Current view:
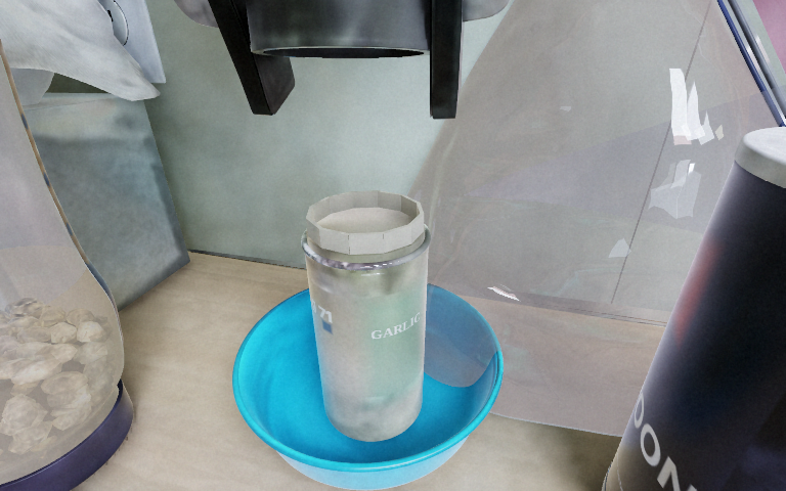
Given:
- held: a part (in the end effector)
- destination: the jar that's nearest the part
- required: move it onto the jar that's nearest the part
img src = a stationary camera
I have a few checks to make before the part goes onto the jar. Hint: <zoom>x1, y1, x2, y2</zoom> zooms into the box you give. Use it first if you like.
<zoom>150, 0, 530, 380</zoom>
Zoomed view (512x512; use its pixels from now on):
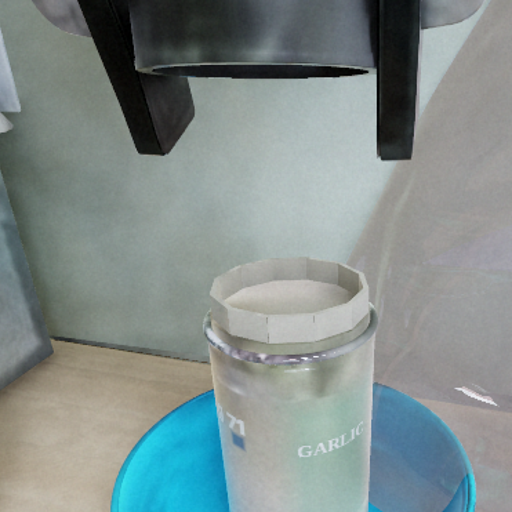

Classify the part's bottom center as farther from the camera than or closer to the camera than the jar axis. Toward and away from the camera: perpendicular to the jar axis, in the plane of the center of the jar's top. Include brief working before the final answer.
Bottom at (262, 72), jar at (289, 283)
Gap along the axis ≈ 52.7 mm
Pushed straight on, it lands at (276, 304)
Its miss has a component of 20.3 px closer to the camera
Scale that way ≈ 1.48 px/mm
Offset = 20.3 / 1.48 = 13.7 mm
Answer: Closer

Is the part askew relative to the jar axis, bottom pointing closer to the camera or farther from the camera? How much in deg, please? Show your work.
If it were straight, the part would be seen about 89° from end-on
It's seen about 93° from end-on
Its top leans 93 - 89 = 4° farther from the camera, so its bottom points closer to the camera
Answer: Closer, 4°

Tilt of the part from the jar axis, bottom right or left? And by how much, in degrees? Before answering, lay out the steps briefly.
Bottom at (262, 72)
10 mm back along its center line: (260, 17)
If it were straight, that would be at (259, 16)
The difference has a component of 0.8 px right
At about 5.05 px/mm, that's 0.8 / 5.05 = 0.2 mm
Its top leans asin(0.2 / 10) = 1° that way, so its bottom points left
Answer: Left, 1°
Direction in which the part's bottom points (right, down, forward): [0.00, 0.92, 0.39]
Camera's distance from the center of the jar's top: 14.6 cm
